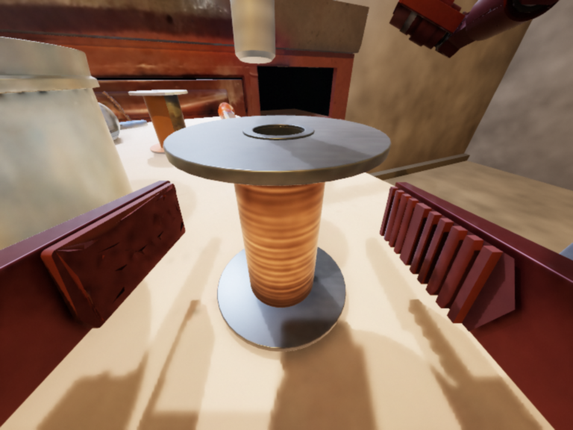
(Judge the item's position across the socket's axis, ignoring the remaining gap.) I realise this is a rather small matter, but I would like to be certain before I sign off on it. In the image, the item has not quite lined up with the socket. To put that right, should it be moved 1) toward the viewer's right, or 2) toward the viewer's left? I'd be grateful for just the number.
1

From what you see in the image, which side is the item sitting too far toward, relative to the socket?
The left

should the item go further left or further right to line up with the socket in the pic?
further right

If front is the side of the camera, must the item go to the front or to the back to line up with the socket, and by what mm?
To the front, 7.7 mm.

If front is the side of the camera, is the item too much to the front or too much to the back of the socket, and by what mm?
Too much to the back, 7.7 mm.

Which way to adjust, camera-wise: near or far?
Near.

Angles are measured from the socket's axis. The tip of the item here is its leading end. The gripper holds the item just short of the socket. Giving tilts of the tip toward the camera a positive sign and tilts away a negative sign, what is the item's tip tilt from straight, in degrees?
+7°

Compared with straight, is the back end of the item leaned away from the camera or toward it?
Away from the camera
